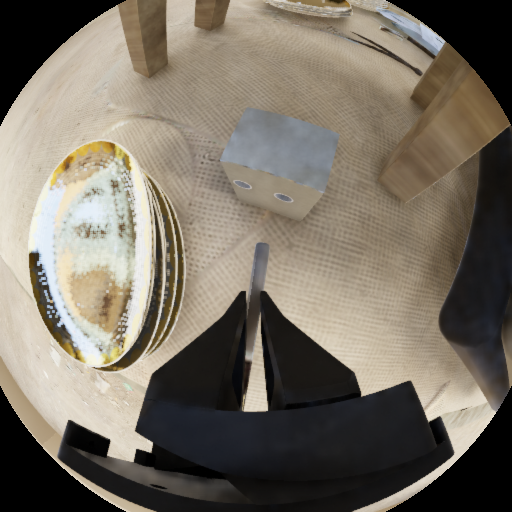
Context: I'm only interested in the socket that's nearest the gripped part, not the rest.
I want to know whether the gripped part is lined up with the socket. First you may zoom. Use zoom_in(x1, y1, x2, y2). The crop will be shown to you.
zoom_in(180, 160, 340, 320)
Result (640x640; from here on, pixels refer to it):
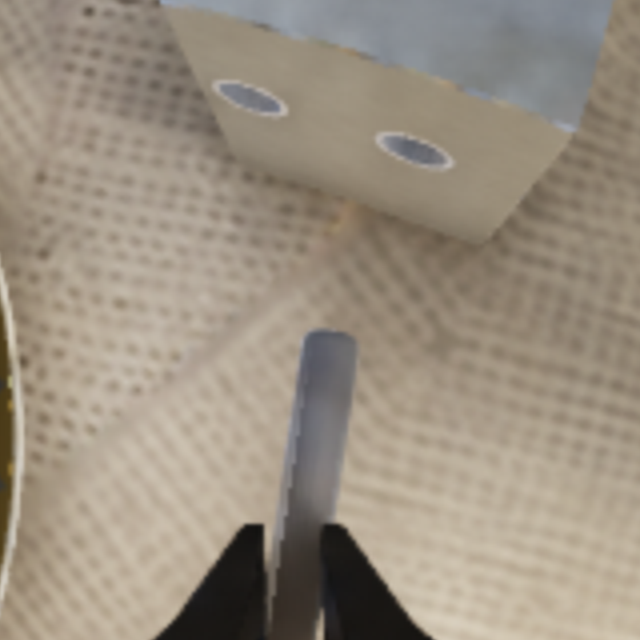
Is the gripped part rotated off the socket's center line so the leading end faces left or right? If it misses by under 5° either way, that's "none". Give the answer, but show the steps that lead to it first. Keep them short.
Leading end at [332, 333]
30 mm back along its center line: [303, 528]
If it were straight, that would be at [266, 516]
The difference has a component of 38.8 px right
At about 6.58 px/mm, that's 38.8 / 6.58 = 5.9 mm
Its rear end leans asin(5.9 / 30) = 11° that way, so its leading end points left
=> Left
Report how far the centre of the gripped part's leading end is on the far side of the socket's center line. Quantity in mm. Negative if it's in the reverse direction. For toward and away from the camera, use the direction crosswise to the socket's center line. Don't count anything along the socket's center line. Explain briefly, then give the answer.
Leading end at [332, 333], socket at [414, 151]
Gap along the axis ≈ 34.2 mm
Pushed straight in, it lands at [405, 132]
Its miss has a component of 14.7 px to the near side
Scale that way ≈ 1.97 px/mm
Offset = 14.7 / 1.97 = 7.5 mm
=> -7.5
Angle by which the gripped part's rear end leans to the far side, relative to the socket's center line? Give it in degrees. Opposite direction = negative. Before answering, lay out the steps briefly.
If it were straight, the gripped part would be seen about 86° from end-on
It's seen about 80° from end-on
Its rear end leans 86 - 80 = 6° to the near side, so its leading end points to the far side
=> -6
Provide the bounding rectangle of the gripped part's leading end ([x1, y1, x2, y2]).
[304, 326, 361, 339]
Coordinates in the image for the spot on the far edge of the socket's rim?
[410, 161]
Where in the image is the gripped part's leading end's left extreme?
[304, 328]
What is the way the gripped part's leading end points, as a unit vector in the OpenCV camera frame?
[0.15, -0.98, 0.11]
